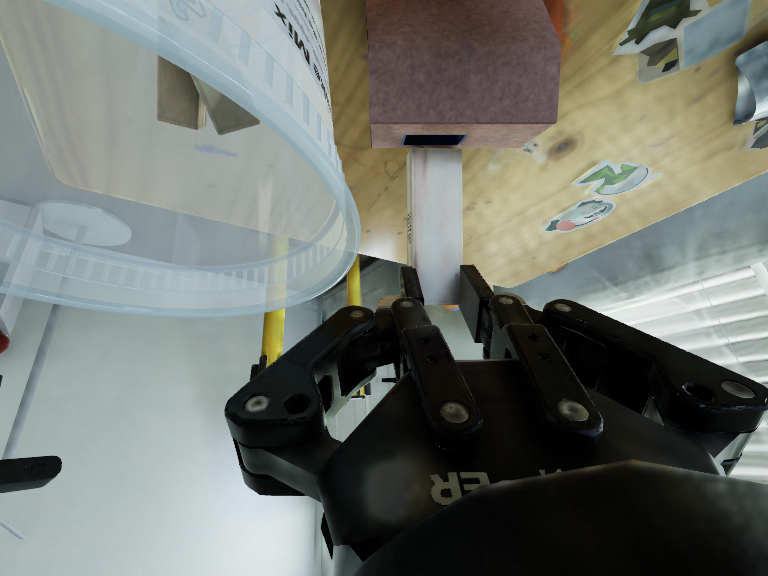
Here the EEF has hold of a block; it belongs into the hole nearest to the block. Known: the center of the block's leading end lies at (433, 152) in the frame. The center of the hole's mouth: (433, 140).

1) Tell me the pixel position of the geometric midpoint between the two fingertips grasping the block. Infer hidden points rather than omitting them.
(435, 284)
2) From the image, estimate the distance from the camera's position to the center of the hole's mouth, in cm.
17.5 cm
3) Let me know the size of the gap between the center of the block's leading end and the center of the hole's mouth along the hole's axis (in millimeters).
3 mm
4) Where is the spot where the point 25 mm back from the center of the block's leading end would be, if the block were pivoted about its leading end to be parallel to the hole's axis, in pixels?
(432, 204)
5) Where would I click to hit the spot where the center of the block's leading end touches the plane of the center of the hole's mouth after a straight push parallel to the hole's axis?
(433, 145)
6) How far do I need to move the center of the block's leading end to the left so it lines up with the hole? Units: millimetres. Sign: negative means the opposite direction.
0
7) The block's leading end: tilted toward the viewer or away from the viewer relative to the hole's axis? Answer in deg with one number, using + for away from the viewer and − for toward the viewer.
4.6
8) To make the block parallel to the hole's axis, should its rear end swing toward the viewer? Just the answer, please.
No
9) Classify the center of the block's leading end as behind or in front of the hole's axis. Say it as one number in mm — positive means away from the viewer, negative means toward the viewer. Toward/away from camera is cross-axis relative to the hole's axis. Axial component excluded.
8
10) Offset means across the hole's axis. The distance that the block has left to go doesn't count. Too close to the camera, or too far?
Too far.
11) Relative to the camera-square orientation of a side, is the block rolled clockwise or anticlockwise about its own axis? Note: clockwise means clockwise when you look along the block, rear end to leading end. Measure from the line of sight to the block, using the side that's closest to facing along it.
Clockwise
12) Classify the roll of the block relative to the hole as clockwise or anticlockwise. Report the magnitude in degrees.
Clockwise, 6.7 degrees
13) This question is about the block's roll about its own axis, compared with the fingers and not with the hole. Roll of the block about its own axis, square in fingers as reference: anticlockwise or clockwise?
Clockwise
